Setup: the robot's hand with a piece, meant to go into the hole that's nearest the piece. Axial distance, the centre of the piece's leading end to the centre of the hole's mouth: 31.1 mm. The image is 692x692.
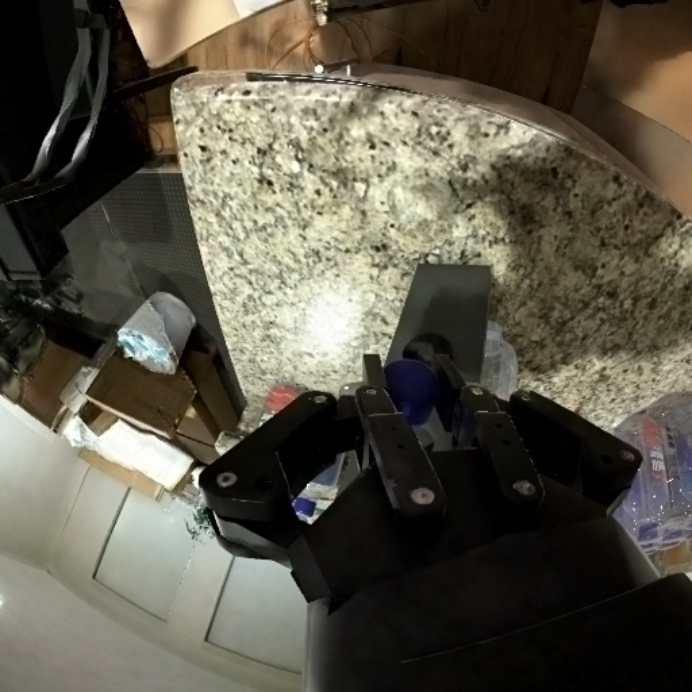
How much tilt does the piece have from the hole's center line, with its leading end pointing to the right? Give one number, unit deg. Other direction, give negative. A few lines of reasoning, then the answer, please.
Leading end at (403,405)
20 mm back along its center line: (410,379)
If it were straight, that would be at (397,382)
The difference has a component of 13.8 px to the right
At about 2.2 px/mm, that's 13.8 / 2.2 = 6.3 mm
Its tail end leans asin(6.3 / 20) = 18° that way, so its leading end points to the left
So: -18

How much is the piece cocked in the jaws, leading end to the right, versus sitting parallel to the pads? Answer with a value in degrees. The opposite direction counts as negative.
-1

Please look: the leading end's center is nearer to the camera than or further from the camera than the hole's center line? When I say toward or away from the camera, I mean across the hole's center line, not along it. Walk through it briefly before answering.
Leading end at (403,405), hole at (403,441)
Gap along the axis ≈ 31.1 mm
Pushed straight in, it lands at (410,433)
Its miss has a component of 5.4 px further from the camera
Scale that way ≈ 1.54 px/mm
Offset = 5.4 / 1.54 = 3.5 mm
So: further
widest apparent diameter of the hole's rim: 61 px
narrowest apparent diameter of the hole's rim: 54 px
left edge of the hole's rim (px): (374,449)
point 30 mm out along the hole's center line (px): (395,415)
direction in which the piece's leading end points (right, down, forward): [-0.04, 0.73, 0.68]
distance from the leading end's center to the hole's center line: 5.9 mm
